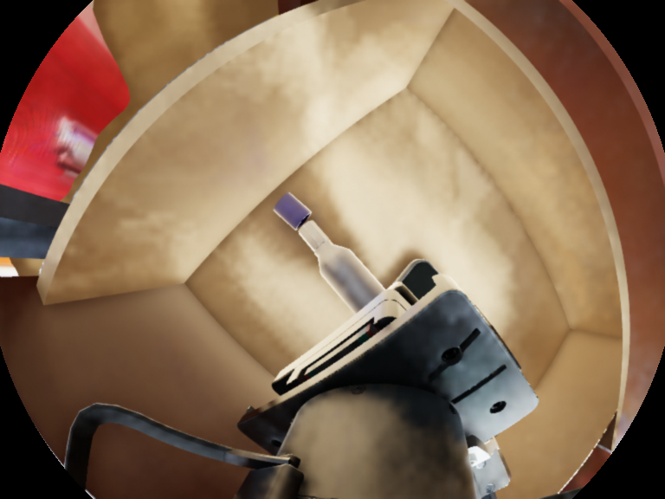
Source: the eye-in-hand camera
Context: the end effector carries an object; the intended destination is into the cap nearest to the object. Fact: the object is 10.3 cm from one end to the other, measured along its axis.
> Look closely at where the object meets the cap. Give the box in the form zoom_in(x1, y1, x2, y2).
zoom_in(270, 170, 380, 280)
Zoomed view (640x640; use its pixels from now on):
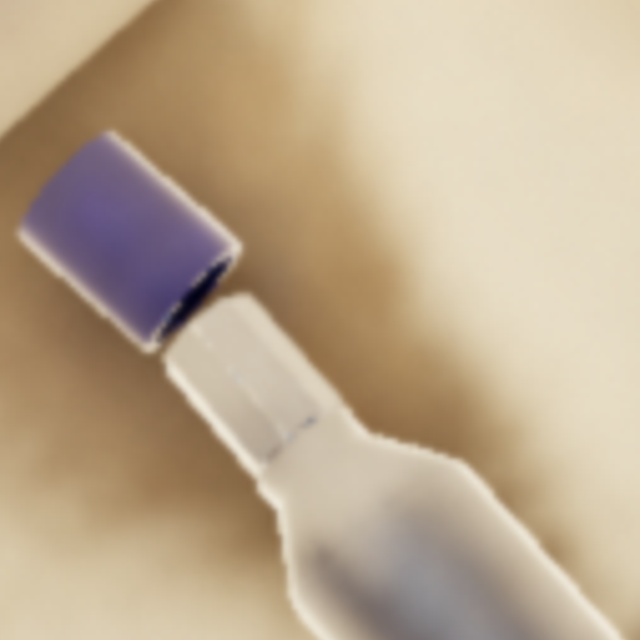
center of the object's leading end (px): (207, 333)
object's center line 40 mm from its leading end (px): (423, 581)
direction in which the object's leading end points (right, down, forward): [-0.64, -0.73, 0.22]
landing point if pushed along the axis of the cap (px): (178, 307)

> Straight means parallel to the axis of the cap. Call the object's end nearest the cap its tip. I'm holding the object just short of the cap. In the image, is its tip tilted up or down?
Up

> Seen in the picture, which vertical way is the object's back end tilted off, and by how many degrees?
Down, 7.1°

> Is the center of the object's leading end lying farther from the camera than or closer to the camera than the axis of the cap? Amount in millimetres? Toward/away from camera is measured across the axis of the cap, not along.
Hard to tell from this view: somewhere between 13 mm closer and 8 mm farther. A closer look or another angle would help.

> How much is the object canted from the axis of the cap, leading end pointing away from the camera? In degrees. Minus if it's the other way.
15.0
